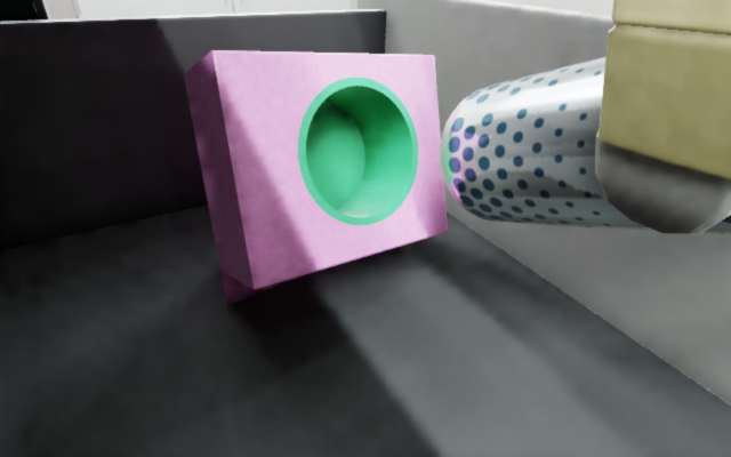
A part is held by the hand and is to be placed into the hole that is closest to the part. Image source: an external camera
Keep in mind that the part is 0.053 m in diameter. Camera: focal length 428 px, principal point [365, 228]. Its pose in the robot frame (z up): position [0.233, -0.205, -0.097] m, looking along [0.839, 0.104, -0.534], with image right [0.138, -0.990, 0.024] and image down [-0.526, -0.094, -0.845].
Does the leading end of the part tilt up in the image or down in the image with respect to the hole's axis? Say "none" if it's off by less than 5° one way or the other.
none
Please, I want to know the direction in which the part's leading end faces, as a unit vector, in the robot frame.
[0.64, 0.67, -0.39]
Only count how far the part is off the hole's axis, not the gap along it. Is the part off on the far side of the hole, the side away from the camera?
Yes
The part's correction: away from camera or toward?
Toward the camera.
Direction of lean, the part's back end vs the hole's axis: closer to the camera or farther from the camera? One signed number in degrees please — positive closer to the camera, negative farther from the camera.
0
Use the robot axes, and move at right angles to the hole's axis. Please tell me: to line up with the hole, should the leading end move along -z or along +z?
+z
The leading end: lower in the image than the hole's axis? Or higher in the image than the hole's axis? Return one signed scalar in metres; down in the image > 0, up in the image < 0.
0.0042
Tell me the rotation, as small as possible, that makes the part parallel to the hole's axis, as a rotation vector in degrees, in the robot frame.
[1, -1, -1]
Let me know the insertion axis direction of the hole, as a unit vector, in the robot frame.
[0.65, 0.66, -0.36]
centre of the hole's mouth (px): [363, 153]
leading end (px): [478, 155]
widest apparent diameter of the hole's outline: 132 px
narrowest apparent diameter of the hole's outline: 106 px
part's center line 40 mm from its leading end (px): [571, 148]
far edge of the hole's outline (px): [412, 150]
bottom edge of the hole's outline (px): [367, 217]
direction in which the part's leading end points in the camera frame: [-0.58, -0.07, 0.81]
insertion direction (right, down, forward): [-0.57, -0.10, 0.81]
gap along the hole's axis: 0.0331 m
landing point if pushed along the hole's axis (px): [423, 158]
